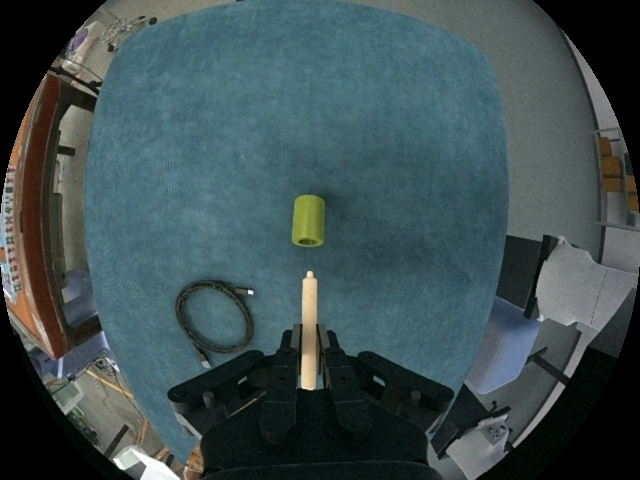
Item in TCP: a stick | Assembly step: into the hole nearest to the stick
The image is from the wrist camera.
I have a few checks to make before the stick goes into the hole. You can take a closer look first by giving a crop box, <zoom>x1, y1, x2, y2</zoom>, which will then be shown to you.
<zoom>260, 220, 370, 330</zoom>
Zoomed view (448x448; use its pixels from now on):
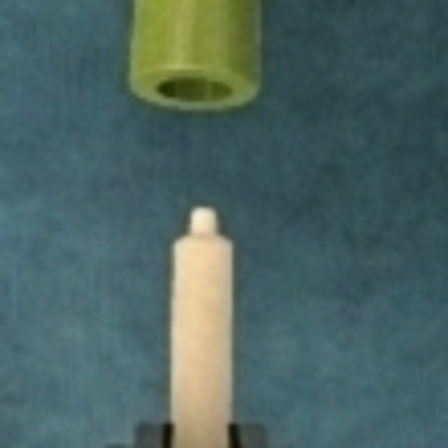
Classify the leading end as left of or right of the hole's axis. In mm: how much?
3 mm right
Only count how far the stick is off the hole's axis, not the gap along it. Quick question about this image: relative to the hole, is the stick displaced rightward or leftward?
It's displaced rightward.
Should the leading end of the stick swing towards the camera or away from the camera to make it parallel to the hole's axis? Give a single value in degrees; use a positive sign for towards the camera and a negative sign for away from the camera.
0
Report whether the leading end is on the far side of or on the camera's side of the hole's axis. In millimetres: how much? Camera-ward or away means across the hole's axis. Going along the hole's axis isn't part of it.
Can't tell exactly from this view: probably between 12 mm to the camera's side and 0 mm. I'd look again from closer, or from another side.
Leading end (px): [204, 209]
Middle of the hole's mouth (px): [193, 90]
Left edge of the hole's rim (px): [156, 88]
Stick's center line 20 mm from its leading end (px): [202, 313]
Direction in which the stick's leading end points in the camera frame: [0.01, -0.95, 0.32]
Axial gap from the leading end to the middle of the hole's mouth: 26 mm
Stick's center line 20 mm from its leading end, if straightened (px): [200, 313]
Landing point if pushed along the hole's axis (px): [209, 82]
